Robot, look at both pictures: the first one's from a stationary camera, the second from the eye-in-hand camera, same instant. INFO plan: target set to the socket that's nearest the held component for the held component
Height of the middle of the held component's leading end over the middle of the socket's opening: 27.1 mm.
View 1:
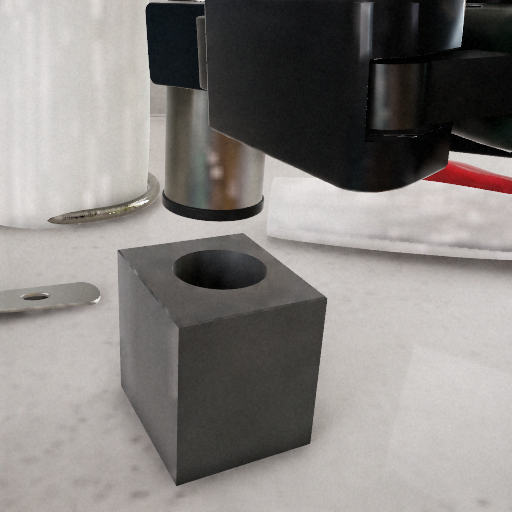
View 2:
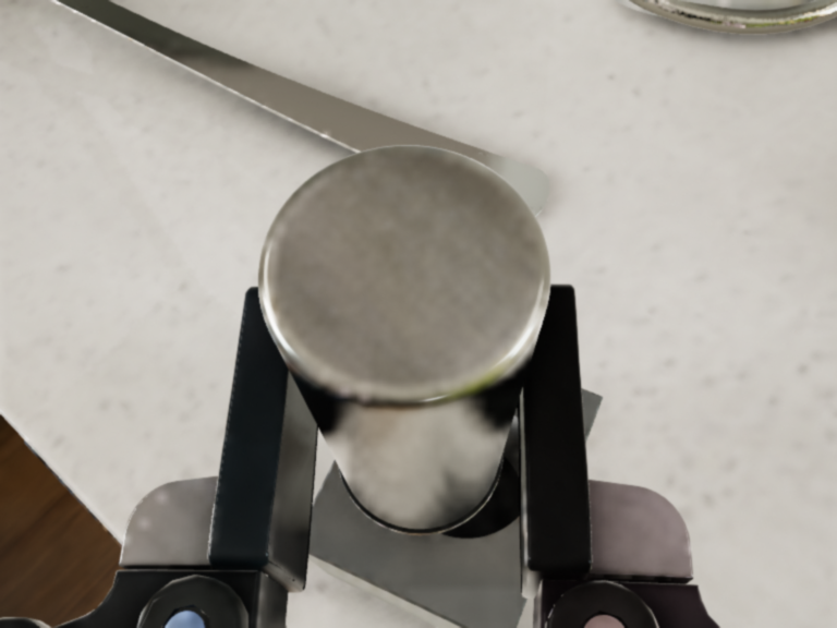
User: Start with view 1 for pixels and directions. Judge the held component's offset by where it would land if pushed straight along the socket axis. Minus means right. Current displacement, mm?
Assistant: 3 mm

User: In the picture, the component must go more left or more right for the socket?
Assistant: More right

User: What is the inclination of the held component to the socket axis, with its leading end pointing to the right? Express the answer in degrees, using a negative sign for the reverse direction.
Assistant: -1

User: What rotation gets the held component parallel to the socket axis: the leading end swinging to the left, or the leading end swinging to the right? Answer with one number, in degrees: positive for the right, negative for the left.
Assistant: 1

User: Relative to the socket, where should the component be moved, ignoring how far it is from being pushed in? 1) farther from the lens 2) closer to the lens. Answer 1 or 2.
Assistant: 1
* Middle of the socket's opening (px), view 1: (220, 268)
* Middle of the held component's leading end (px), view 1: (213, 204)
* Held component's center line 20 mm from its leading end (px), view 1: (216, 143)
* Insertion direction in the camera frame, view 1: [-0.06, 0.92, 0.40]
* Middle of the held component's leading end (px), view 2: (420, 451)
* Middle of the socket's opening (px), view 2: (465, 464)
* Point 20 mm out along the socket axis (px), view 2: (467, 441)
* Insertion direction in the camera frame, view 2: [0.04, 0.41, 0.91]
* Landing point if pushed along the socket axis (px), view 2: (424, 481)
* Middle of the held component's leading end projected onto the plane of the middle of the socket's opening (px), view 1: (210, 280)

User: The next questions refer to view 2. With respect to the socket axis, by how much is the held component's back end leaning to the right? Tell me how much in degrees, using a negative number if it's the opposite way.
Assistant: 1

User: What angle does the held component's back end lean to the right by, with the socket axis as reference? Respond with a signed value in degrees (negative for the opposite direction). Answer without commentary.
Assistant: 1
